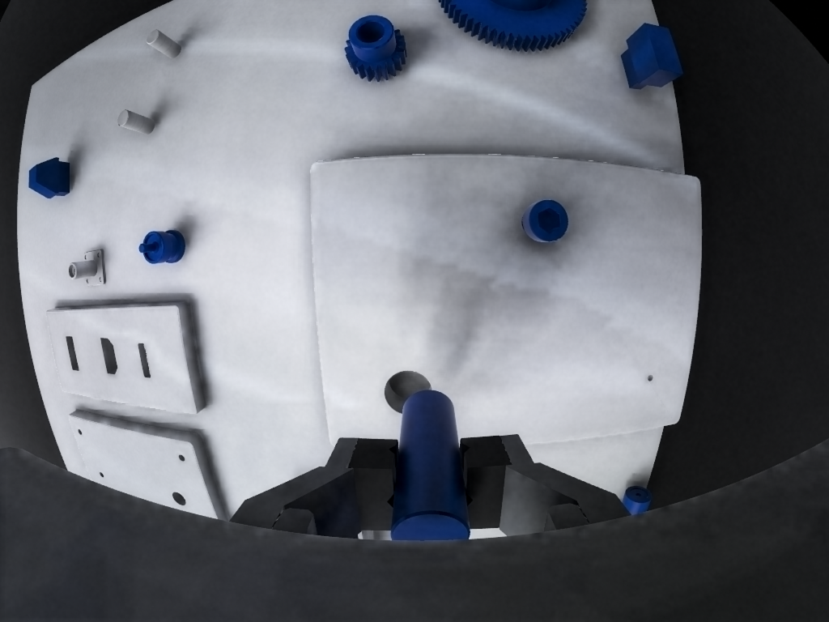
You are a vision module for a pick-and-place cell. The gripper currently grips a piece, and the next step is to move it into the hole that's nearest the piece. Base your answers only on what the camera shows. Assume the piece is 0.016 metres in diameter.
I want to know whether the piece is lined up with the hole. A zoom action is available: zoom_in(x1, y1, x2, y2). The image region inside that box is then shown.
zoom_in(320, 350, 550, 580)
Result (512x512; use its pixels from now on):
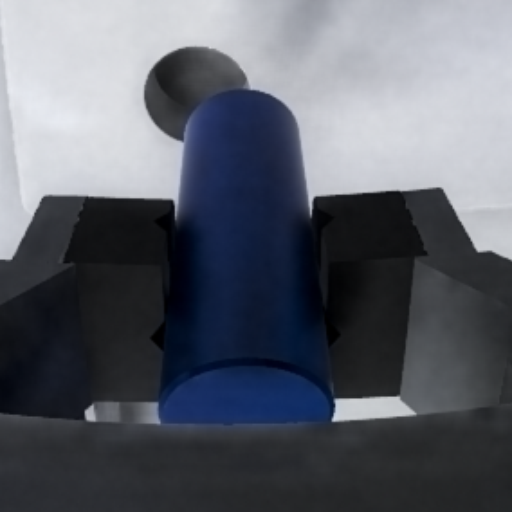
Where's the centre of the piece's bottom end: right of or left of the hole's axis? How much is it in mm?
right, 6.9 mm
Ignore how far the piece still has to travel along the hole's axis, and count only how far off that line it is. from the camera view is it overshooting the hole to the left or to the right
to the right
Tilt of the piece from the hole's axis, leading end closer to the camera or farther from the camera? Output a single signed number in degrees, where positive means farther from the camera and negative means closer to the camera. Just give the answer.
-6
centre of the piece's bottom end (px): (242, 137)
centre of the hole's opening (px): (197, 96)
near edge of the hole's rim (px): (200, 46)
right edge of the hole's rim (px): (250, 99)
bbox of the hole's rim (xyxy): [144, 47, 250, 143]
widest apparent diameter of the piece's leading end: 115 px
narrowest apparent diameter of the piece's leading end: 95 px
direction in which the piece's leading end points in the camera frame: [0.02, -0.29, 0.96]
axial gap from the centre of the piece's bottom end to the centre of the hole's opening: 16.1 mm
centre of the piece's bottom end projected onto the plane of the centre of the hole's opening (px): (241, 92)
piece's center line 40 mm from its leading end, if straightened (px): (242, 316)
